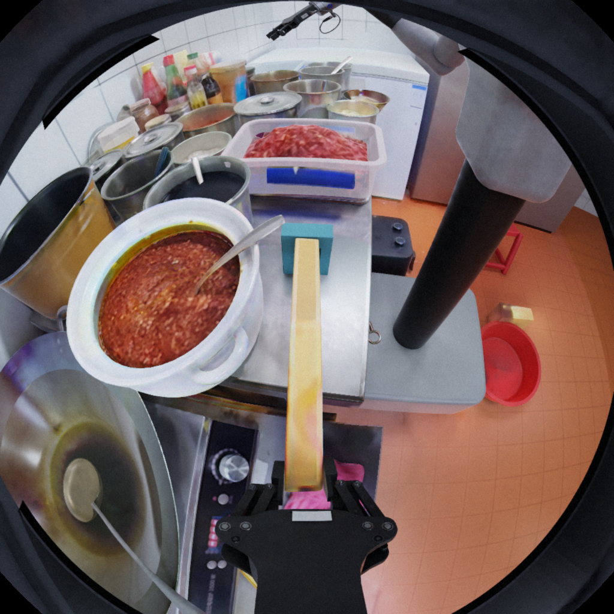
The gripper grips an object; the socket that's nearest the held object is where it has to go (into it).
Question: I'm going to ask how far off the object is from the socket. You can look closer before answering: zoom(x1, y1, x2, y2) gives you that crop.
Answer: zoom(230, 200, 360, 330)
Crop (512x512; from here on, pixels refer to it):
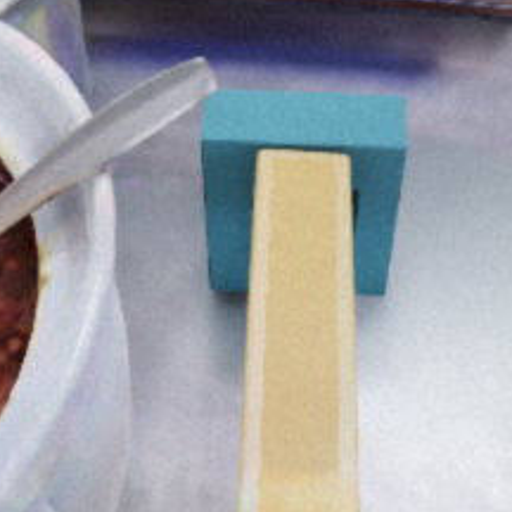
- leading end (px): (301, 176)
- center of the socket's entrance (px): (311, 211)
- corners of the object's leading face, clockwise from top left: (257, 146), (349, 151), (342, 205), (255, 200)
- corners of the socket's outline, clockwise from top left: (265, 185), (360, 188), (355, 237), (265, 234)
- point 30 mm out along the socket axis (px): (309, 293)
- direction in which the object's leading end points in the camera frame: [0.01, -0.82, 0.58]
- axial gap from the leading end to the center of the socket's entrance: 1.8 mm
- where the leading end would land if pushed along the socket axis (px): (301, 171)

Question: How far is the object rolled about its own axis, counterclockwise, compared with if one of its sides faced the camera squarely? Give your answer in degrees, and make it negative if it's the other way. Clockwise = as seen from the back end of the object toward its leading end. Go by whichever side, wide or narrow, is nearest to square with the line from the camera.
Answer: -3

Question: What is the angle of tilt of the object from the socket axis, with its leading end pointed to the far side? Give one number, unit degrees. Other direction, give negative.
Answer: 5

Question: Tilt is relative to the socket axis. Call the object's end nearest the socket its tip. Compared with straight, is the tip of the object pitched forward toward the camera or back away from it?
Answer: The tip is pitched back away from the camera.

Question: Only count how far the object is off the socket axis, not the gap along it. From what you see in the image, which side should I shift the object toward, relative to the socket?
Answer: The right

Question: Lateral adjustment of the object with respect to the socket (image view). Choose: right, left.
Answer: Right

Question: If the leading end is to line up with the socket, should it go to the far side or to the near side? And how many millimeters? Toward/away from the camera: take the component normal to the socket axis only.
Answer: far side, 17.4 mm

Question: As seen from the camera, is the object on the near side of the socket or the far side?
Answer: near
